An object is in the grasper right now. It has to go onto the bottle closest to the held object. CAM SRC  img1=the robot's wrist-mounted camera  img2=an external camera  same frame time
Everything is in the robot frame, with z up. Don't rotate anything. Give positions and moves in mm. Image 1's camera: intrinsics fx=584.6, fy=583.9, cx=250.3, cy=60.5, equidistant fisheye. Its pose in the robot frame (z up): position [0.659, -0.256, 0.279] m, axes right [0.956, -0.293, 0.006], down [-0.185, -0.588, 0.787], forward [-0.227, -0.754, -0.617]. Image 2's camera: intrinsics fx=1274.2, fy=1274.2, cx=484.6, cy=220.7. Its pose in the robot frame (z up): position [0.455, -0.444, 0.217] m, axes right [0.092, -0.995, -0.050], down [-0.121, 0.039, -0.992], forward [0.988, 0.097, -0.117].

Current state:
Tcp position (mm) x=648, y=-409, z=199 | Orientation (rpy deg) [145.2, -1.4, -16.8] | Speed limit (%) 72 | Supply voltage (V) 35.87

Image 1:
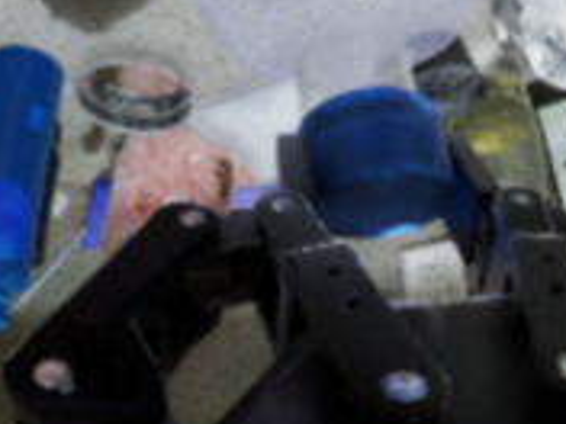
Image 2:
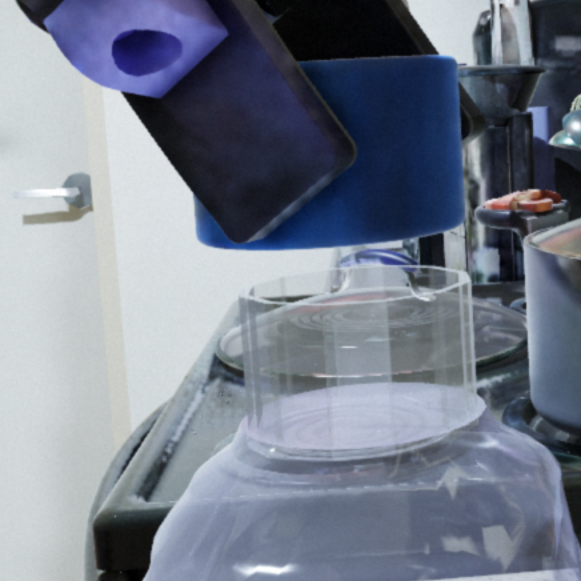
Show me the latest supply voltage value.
35.87 V
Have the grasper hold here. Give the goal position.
x=648, y=-409, z=199
